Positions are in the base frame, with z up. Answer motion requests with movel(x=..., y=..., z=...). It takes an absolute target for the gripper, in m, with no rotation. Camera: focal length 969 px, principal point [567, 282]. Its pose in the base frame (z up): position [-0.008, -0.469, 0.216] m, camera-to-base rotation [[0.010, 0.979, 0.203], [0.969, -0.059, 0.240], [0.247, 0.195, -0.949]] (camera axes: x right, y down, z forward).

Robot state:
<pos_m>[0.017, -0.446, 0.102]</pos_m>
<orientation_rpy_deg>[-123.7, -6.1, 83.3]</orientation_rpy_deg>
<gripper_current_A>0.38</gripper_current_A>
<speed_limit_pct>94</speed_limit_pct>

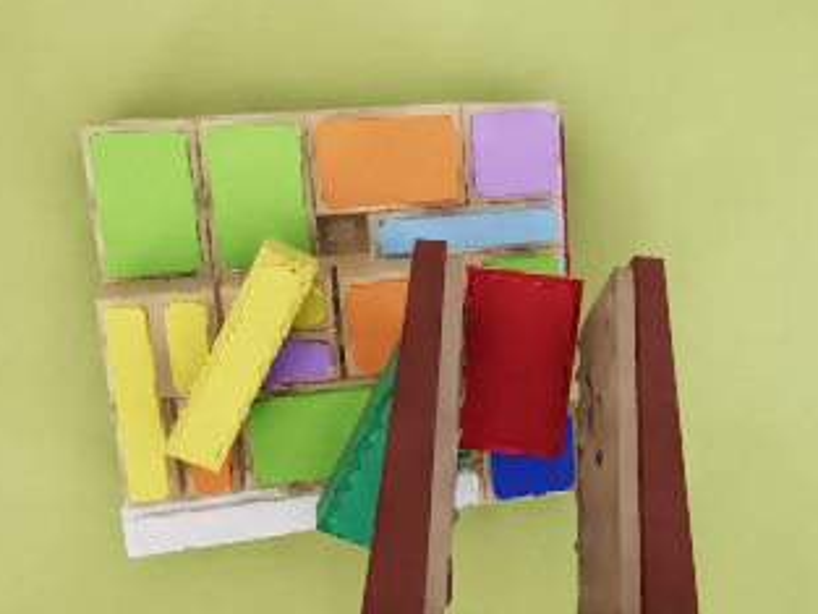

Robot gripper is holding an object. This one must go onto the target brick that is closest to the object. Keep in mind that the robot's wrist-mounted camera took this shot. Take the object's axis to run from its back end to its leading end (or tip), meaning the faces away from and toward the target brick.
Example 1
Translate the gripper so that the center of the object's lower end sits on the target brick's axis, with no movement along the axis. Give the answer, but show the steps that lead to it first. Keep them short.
Now at [0.017, -0.446, 0.102]
Move by [0.016, -0.013, 0.000]
x: 0.017 + 0.016 = 0.033
y: -0.446 - 0.013 = -0.459
z: 0.102 + 0.000 = 0.102
Answer: movel(x=0.033, y=-0.459, z=0.102)
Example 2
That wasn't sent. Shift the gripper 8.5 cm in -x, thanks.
movel(x=-0.068, y=-0.446, z=0.102)
